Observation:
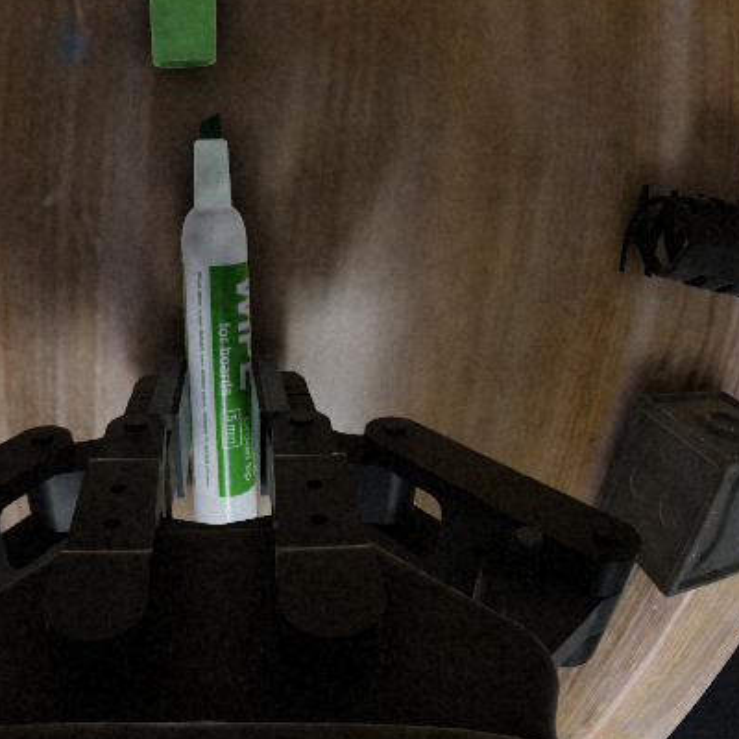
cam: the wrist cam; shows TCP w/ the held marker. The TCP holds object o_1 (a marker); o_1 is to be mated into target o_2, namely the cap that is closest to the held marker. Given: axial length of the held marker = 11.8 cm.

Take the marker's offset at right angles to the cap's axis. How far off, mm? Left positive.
-7 mm

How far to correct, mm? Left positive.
7 mm
